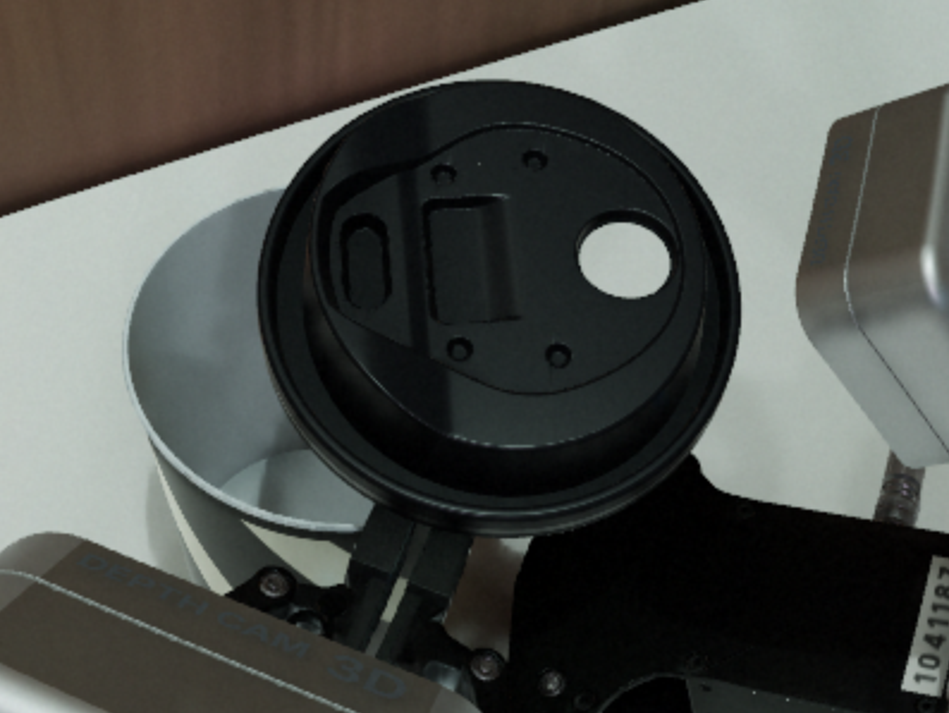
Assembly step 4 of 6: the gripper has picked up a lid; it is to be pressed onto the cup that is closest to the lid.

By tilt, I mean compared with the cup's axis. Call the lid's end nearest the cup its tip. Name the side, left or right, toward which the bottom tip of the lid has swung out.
right
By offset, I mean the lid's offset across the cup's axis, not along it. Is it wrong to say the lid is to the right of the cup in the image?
No
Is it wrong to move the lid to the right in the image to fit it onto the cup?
Yes
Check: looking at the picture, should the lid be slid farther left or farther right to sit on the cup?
Farther left
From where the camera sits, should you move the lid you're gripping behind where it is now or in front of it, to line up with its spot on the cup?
Behind
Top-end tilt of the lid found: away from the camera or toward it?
The top end is tilted 13° toward the camera.
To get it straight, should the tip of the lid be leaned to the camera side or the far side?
Lean it 13° to the camera side.
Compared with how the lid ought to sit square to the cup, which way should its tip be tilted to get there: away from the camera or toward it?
Toward it
